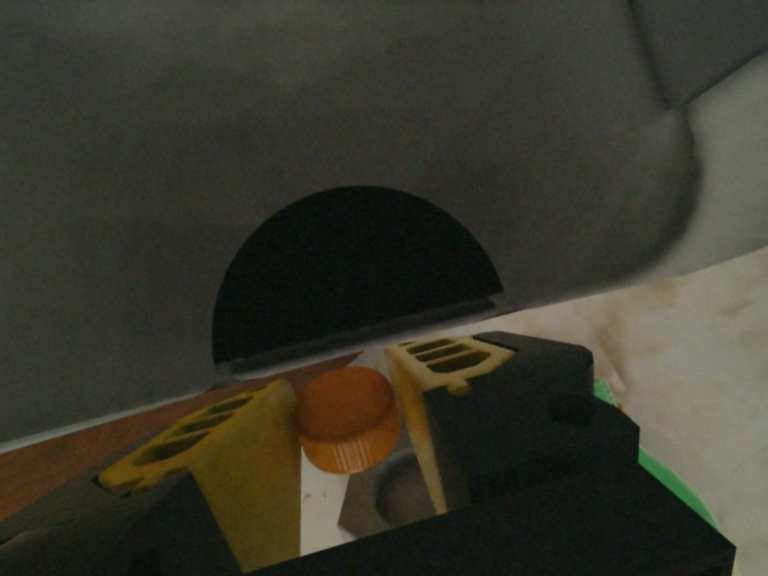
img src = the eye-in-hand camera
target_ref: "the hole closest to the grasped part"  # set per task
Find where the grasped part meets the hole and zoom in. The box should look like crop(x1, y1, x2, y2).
crop(250, 316, 510, 576)
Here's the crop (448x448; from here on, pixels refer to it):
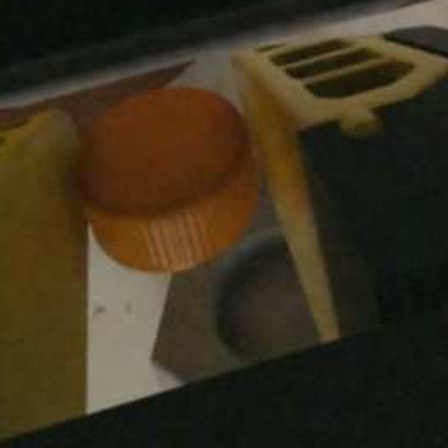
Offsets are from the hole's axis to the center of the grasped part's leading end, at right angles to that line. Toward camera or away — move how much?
1.0 mm away from the camera.
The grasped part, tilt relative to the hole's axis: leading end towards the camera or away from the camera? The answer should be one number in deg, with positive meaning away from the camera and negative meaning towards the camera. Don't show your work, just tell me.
3
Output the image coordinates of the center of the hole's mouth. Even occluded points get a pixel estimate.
(285, 289)
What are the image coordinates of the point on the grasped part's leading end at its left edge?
(91, 221)
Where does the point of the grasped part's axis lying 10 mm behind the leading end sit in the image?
(163, 153)
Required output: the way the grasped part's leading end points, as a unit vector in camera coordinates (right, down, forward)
[0.18, 0.87, 0.46]
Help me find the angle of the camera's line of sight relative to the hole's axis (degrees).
37
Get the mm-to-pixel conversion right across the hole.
5.0
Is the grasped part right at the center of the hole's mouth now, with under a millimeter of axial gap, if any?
no
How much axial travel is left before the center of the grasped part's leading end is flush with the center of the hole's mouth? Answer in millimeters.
33.4 mm
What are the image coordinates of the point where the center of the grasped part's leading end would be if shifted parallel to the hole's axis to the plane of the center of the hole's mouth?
(215, 318)
